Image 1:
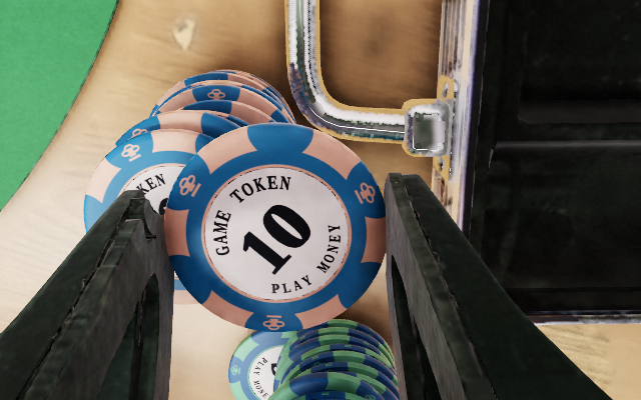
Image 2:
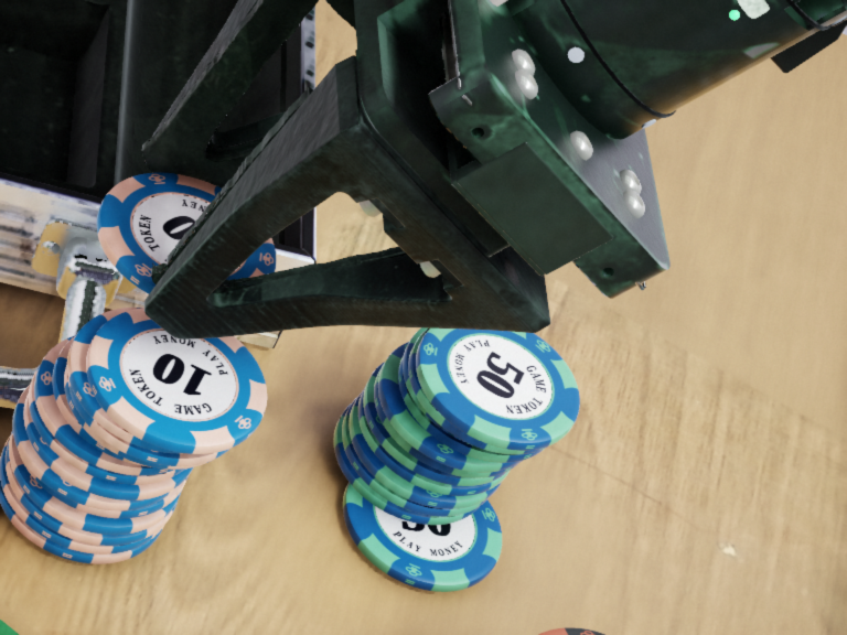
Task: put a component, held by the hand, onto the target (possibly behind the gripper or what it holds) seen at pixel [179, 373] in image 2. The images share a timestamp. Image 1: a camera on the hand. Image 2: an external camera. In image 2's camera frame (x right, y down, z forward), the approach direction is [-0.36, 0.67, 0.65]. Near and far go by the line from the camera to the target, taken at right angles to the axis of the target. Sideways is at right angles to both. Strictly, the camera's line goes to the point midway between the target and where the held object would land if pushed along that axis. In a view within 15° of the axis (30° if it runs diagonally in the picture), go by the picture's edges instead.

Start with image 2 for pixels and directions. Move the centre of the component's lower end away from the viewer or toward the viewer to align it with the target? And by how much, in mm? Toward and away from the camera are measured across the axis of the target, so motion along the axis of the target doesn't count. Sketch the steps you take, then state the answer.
Image 2: leading end at (184, 246), target at (179, 373)
Image 1: leading end at (277, 229), target at (176, 223)
Let g be the gap along the axis, d the offset away from image 2's camera, and s the offset to the right in image 2
s ≈ -10.3 mm
In image 2 it looks 25.4 mm out along the axis: 0.72 g + 0.69 d + 0.01 s = 25.4
In image 1 it looks 15.5 mm across the axis (right is positive): 0.93 d + 0.37 s = 15.5
Solving: g = 15.5 mm, d = 20.8 mm
Answer: 20.8 mm toward
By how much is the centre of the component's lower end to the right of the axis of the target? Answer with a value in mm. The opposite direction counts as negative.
-10.3
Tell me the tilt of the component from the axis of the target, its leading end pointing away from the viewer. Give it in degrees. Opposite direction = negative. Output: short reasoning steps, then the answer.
If it were straight, the component would be seen about 49° from end-on
It's seen about 50° from end-on
Its tail end leans 50 - 49 = 1° away from the viewer, so its leading end points toward the viewer
Answer: -1
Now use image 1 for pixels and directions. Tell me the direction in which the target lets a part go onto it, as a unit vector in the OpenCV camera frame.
[-0.01, -0.32, 0.95]
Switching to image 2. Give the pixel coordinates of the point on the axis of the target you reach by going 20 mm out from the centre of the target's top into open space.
(209, 311)
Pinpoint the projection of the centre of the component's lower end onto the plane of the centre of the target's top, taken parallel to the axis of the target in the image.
(163, 294)
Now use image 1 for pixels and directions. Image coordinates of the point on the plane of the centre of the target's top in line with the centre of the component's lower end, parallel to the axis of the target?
(282, 202)
